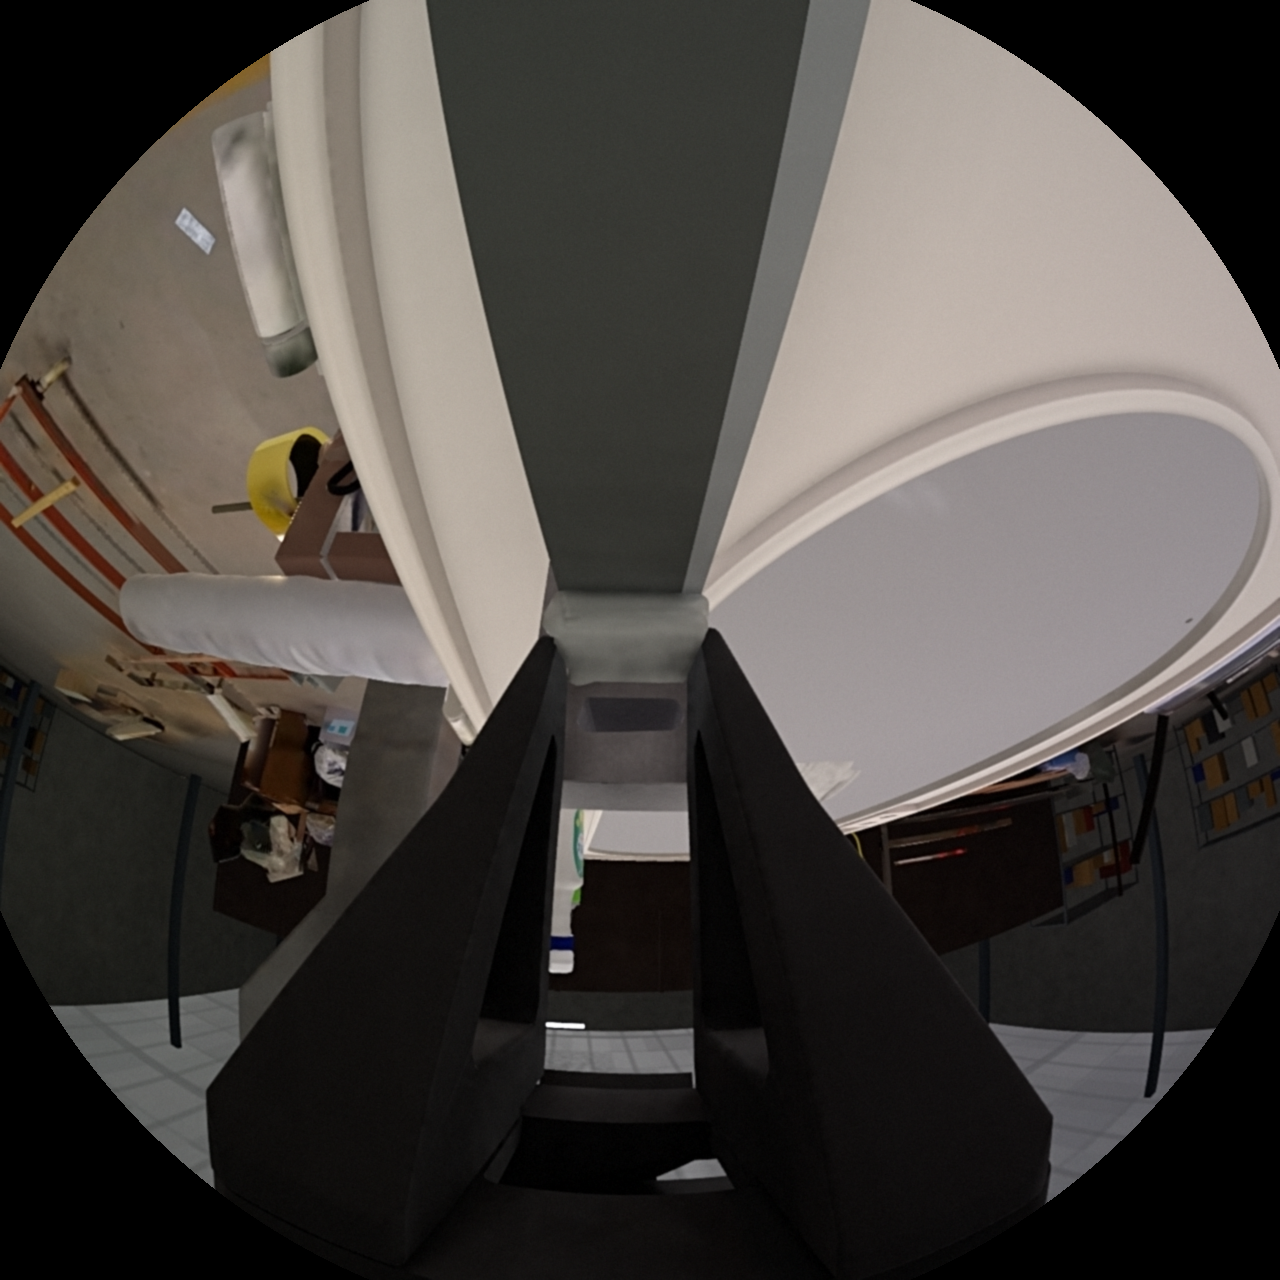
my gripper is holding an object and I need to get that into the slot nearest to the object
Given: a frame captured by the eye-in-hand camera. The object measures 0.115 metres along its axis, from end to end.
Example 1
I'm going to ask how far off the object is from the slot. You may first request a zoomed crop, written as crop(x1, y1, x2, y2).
crop(310, 90, 980, 760)
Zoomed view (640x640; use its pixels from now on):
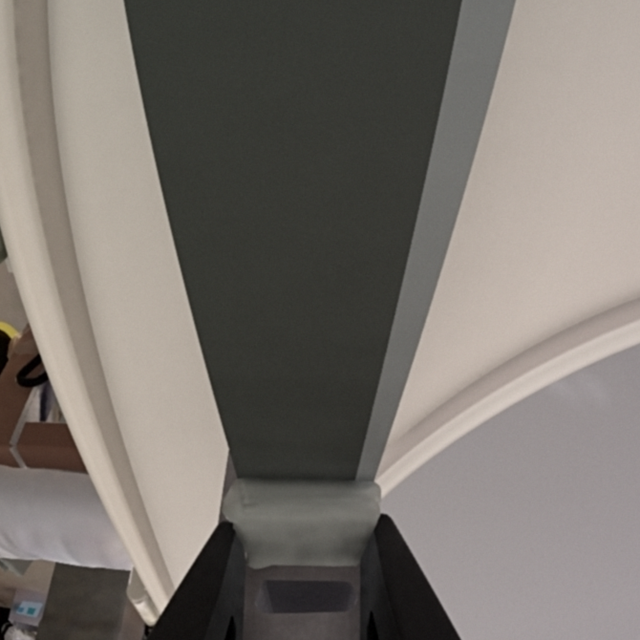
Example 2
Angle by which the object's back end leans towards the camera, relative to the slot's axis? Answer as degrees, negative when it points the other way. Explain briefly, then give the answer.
If it were straight, the object would be seen about 26° from end-on
It's seen about 16° from end-on
Its back end leans 26 - 16 = 10° closer to the camera, so its leading end points farther from the camera
=> 10
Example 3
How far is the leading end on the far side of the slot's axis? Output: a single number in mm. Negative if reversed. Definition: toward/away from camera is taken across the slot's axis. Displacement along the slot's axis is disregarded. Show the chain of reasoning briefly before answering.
Leading end at [304, 554], slot at [306, 597]
Gap along the axis ≈ 23.7 mm
Pushed straight in, it lands at [305, 598]
Its miss has a component of 1.1 px closer to the camera
Scale that way ≈ 3.93 px/mm
Offset = 1.1 / 3.93 = 0.3 mm
=> -0.3
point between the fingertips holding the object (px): [302, 537]
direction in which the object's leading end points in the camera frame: [-0.03, 0.34, 0.94]
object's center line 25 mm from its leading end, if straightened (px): [302, 478]
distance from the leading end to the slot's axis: 0.3 mm
